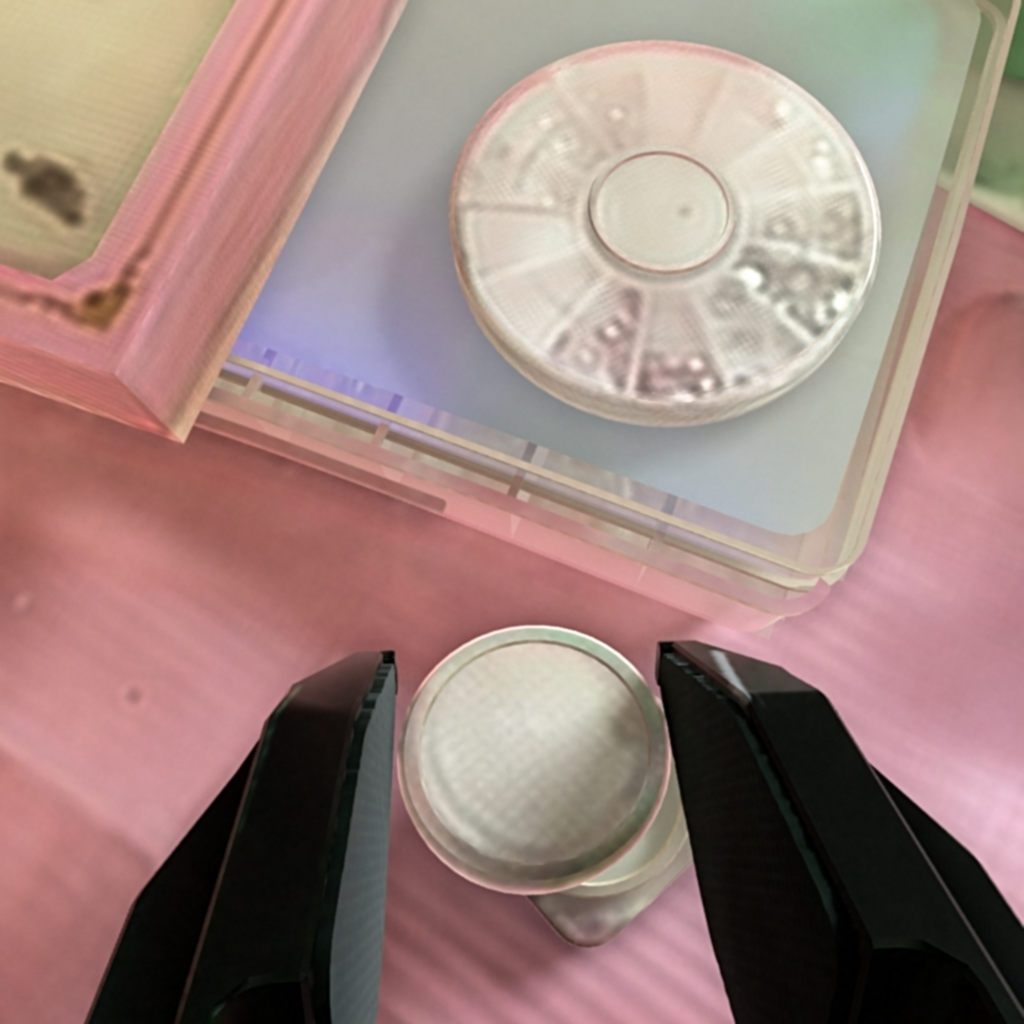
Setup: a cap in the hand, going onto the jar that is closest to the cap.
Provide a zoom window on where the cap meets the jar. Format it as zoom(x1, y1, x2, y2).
zoom(230, 430, 800, 1000)
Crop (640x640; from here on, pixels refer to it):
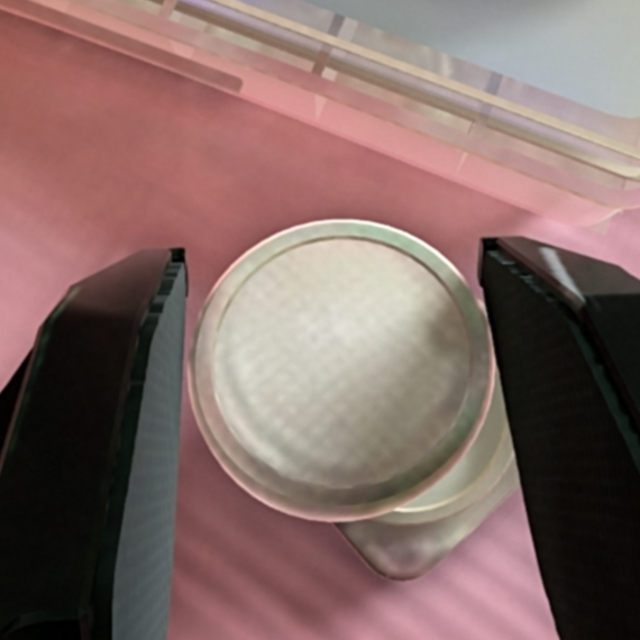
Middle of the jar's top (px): (409, 407)
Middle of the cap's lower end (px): (339, 371)
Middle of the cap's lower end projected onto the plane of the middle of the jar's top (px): (339, 374)

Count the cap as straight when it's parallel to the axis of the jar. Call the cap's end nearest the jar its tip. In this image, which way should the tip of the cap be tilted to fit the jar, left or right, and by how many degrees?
Right, 3.6 degrees

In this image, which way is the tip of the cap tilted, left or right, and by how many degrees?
Left, 3.6 degrees
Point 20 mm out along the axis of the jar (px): (423, 407)

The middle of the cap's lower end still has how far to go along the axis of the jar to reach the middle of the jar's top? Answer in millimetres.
Can't tell exactly when looking along the axis: about 5 to 18 mm. A side view would help.

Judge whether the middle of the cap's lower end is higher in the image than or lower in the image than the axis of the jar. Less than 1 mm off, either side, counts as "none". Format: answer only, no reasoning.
Higher

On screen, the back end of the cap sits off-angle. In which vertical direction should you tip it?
Down

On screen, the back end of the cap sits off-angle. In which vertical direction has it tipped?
Up
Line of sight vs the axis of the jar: 3.8°

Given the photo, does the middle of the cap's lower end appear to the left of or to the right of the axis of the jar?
Left

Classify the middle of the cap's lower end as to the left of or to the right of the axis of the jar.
Left
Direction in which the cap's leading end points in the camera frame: [-0.04, 0.51, 0.86]
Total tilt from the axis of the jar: 13.3°
